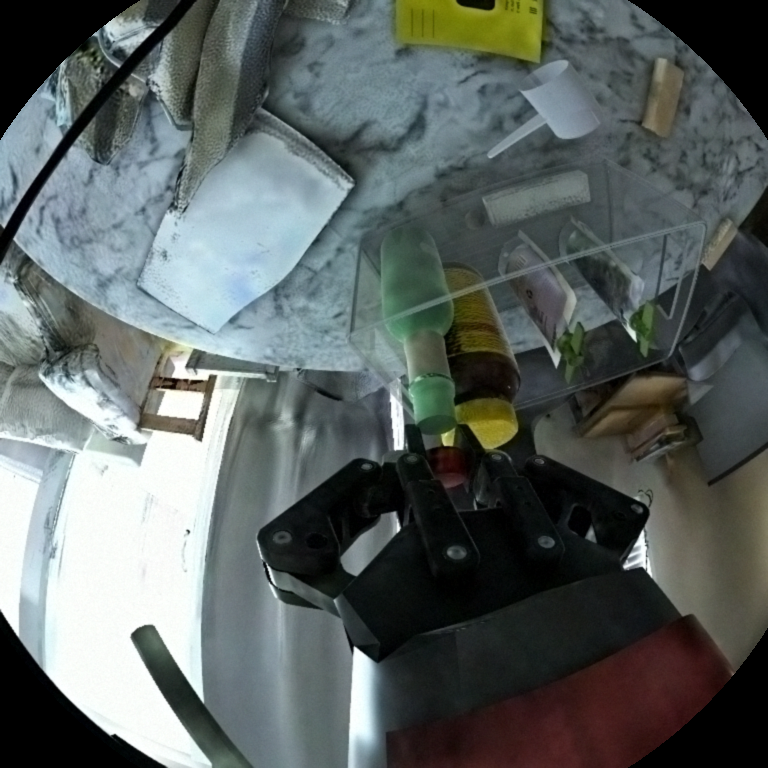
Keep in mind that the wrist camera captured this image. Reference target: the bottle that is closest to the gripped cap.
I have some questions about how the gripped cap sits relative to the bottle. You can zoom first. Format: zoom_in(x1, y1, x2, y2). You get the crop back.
zoom_in(390, 400, 490, 500)
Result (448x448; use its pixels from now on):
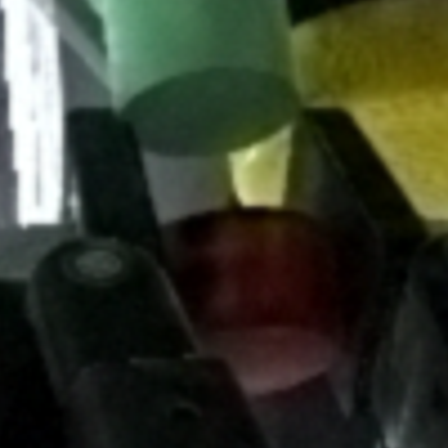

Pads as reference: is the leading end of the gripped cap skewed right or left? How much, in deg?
Left, 1 degree

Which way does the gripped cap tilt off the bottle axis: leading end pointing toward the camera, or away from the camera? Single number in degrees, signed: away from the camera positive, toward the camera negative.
+3

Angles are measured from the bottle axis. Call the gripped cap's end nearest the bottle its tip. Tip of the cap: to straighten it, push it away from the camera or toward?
Toward

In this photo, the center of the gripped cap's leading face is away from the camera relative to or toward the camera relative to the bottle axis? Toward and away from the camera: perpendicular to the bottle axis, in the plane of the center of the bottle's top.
Away

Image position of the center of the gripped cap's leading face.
(225, 254)

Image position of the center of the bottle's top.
(209, 116)

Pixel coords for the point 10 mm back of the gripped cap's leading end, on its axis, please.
(235, 337)

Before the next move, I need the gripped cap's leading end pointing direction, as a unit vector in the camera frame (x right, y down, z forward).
[-0.02, -0.78, 0.63]

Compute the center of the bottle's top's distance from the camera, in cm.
16.3 cm

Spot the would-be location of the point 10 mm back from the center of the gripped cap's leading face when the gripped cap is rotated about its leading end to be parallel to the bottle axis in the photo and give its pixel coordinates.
(235, 338)

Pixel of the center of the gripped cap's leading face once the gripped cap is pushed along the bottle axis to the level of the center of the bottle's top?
(209, 124)
